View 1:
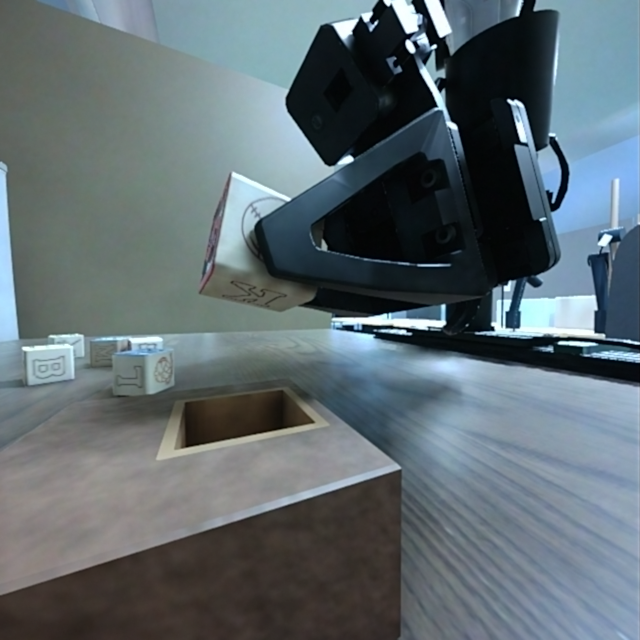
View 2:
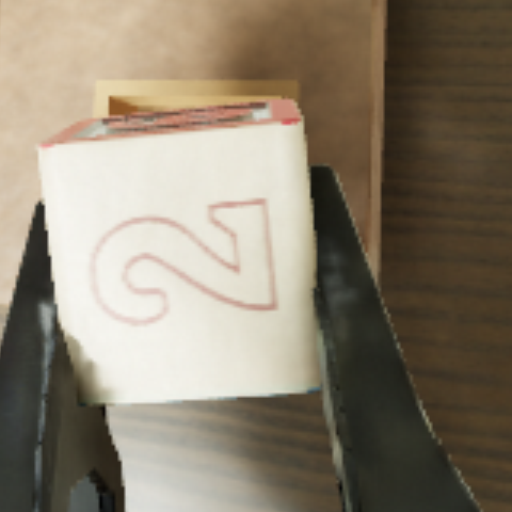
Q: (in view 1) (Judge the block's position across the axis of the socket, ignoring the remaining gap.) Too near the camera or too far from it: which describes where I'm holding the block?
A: Too far from it.
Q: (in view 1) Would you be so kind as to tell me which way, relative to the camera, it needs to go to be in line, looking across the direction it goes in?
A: Toward the camera
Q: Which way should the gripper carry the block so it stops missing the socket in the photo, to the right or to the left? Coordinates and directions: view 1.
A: It should carry it to the left.
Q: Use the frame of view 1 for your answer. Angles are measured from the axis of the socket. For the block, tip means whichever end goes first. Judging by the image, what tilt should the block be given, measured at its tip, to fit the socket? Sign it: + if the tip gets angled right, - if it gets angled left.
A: 9°
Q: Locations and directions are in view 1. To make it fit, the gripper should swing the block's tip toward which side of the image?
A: Right
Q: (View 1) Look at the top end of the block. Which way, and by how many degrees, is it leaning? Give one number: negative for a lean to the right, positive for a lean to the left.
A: -9°
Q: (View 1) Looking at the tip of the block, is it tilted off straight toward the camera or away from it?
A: Toward
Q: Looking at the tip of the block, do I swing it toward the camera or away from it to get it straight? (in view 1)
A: Away
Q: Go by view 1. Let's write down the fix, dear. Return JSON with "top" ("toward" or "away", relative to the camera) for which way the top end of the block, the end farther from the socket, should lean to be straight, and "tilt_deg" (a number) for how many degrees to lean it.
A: {"top": "toward", "tilt_deg": 12}
